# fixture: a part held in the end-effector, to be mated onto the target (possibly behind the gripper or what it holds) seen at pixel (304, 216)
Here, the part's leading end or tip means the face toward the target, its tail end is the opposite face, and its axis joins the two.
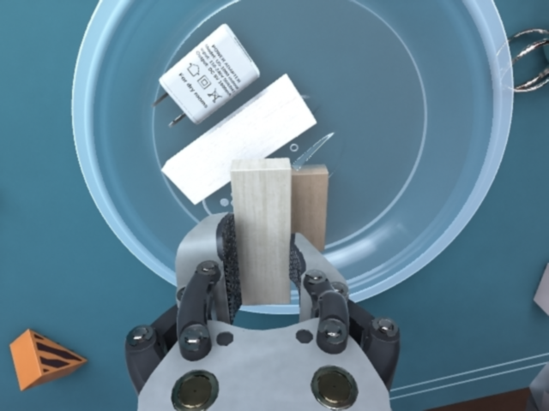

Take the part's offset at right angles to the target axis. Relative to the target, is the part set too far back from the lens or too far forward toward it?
Too far forward toward the lens, 6.6 mm.
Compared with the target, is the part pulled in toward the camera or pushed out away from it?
Pulled in
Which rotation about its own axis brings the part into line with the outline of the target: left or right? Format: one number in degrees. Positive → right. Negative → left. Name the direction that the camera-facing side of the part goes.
-1
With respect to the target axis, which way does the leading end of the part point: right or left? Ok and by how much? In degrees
0°
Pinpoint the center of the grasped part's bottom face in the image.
(263, 230)
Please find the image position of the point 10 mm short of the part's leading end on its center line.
(263, 240)
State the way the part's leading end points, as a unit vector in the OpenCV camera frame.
[-0.03, -0.49, 0.87]
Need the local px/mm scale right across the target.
1.5
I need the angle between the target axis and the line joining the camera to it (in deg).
32°
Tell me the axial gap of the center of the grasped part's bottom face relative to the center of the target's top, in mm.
21.2 mm
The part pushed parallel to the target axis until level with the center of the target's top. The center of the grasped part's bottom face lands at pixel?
(263, 212)
